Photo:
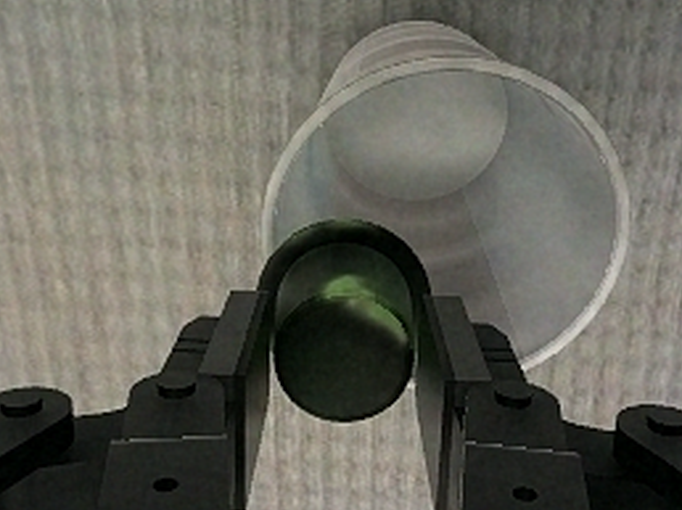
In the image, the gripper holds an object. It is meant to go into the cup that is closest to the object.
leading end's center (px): (343, 303)
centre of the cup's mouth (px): (444, 239)
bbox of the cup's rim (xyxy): [273, 72, 615, 383]
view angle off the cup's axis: 26°
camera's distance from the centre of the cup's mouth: 18.0 cm
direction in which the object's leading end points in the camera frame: [-0.01, -0.26, 0.96]
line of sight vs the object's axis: 20°
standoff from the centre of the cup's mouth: 8.4 mm
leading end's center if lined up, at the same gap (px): (449, 258)
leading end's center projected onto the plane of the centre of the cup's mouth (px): (343, 282)
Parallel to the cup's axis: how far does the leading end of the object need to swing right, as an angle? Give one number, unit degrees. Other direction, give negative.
1
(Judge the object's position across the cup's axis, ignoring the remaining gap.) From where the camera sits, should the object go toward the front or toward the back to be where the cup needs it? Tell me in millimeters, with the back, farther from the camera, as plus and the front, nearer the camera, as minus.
-6.8 mm
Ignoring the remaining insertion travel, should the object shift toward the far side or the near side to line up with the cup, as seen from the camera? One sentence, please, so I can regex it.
It should shift toward the near side.
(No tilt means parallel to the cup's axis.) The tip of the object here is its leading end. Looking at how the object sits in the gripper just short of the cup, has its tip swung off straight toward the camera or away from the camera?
Its tip has swung 10° away from the camera.
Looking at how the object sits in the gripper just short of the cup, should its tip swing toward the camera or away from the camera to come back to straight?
Its tip should swing 10° toward the camera.
